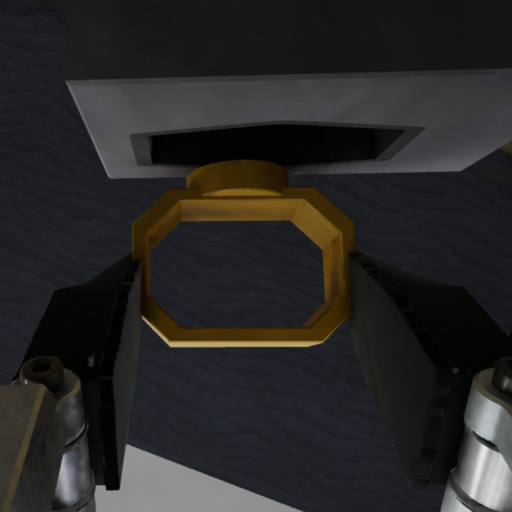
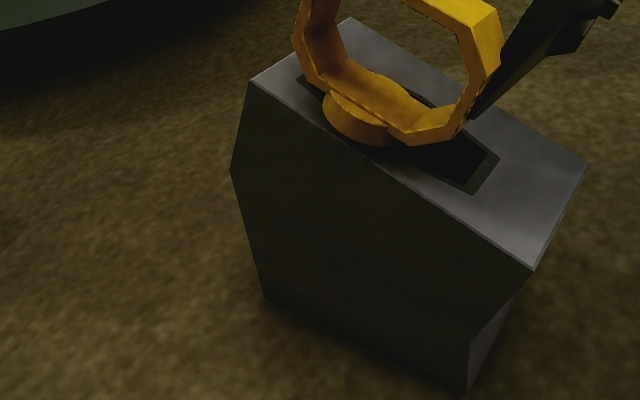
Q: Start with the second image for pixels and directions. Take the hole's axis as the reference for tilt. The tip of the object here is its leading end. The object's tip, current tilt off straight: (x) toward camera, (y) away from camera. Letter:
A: x
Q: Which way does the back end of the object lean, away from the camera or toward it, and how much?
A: Away from the camera, 4 degrees.
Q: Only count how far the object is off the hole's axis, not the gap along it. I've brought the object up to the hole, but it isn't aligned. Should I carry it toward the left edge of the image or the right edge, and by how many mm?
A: The right edge, 9 mm
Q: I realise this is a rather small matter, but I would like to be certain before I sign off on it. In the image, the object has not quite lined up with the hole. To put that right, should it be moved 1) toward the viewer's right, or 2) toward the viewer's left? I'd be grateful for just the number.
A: 1
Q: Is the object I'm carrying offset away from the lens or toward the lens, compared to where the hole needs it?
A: It's offset toward the lens.
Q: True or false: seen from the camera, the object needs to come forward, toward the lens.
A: False
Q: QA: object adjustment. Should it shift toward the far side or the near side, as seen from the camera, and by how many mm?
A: Far side, 10 mm
